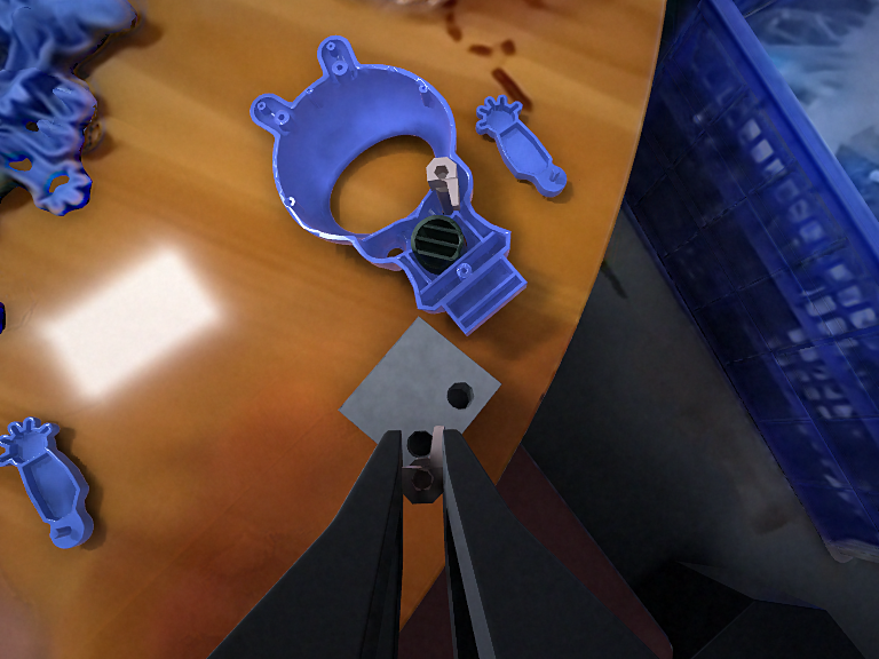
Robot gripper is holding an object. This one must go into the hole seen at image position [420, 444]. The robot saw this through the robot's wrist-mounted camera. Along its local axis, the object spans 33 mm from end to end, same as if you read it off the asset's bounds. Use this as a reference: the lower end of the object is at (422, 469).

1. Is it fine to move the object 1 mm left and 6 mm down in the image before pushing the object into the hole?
No. That move goes the wrong way. Shift the object 1 mm left and 6 mm up in the image. Then slide it straight in.

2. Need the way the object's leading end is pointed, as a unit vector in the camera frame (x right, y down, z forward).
[-0.03, 0.23, 0.97]

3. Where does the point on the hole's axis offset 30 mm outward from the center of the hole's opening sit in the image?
(419, 445)

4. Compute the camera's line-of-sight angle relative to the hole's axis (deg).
1°

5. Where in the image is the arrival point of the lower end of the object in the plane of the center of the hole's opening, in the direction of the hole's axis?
(422, 468)
